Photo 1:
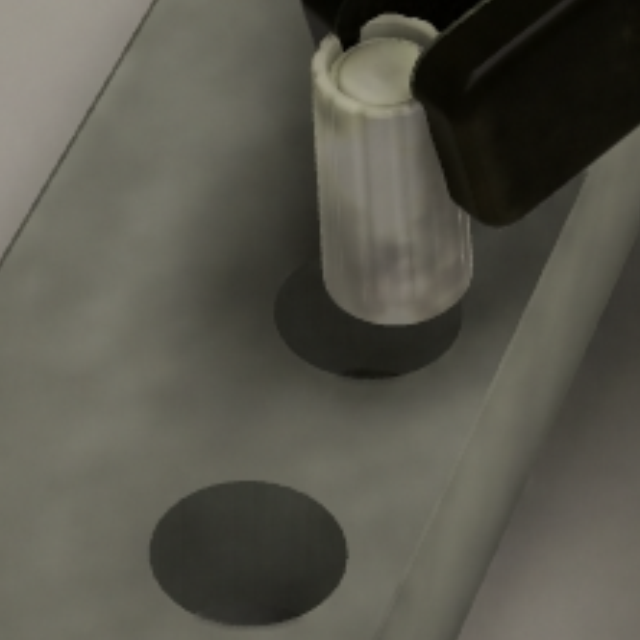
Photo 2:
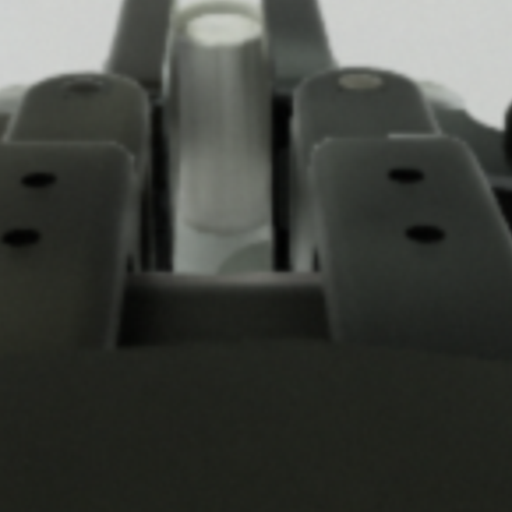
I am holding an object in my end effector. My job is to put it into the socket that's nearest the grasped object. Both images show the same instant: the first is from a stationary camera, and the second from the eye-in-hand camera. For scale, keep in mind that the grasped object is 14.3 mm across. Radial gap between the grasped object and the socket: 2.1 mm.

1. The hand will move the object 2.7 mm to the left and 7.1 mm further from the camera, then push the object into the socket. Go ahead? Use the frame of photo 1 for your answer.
Not yet. Tilt the object's top 4° to the right and 4° further from the camera, pivoting on its lower end. Then make that move, and push it straight in.
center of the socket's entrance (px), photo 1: x=368, y=312
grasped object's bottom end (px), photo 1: x=397, y=271
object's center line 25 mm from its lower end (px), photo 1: x=385, y=85
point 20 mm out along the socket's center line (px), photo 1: x=373, y=160
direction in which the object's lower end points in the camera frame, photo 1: [0.07, 0.70, 0.71]
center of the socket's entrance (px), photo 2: x=281, y=284
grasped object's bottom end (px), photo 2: x=226, y=205
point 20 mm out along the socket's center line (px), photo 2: x=281, y=171
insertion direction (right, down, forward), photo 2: [0.04, 0.80, 0.60]
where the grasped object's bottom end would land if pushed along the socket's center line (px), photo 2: x=228, y=272
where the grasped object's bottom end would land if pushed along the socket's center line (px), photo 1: x=394, y=364
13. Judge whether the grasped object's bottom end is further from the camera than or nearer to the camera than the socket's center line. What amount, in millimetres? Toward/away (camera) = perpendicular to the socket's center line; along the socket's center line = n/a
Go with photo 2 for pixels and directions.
further, 2.5 mm
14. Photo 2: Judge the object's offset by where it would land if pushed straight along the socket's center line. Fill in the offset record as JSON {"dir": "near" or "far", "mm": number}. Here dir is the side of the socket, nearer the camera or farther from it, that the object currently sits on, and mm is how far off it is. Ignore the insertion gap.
{"dir": "far", "mm": 2.5}
